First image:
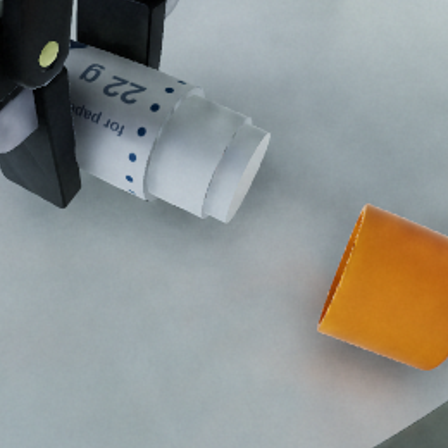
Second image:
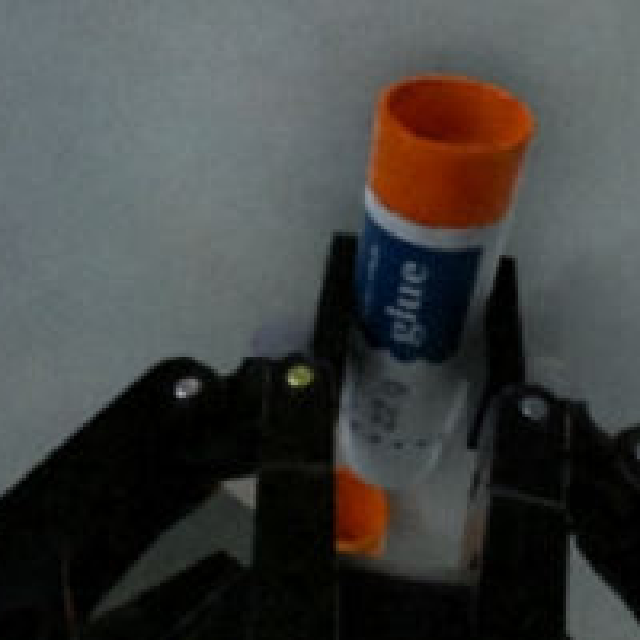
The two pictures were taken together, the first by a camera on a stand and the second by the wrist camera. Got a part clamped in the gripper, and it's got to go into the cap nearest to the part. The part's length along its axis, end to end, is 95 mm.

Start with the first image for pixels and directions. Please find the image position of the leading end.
(248, 178)
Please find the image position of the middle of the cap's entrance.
(341, 266)
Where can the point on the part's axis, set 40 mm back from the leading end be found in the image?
(94, 110)
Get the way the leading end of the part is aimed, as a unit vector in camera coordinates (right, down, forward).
[0.90, 0.43, 0.05]
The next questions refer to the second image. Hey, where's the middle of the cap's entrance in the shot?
(338, 504)
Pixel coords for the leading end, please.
(387, 453)
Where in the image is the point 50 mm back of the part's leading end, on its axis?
(417, 304)
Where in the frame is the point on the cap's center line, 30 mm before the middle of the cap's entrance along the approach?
(351, 420)
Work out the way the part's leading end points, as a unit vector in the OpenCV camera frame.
[-0.09, 0.78, 0.62]
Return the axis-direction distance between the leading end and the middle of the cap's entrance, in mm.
24.9 mm
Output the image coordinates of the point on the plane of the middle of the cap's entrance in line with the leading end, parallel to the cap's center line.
(374, 522)
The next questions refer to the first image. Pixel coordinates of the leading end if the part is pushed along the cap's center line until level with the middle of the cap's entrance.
(358, 219)
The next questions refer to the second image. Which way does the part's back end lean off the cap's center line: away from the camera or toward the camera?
toward
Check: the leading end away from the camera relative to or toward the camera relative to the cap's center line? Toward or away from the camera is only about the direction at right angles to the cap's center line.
toward
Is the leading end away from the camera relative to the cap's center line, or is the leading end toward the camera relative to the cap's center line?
toward
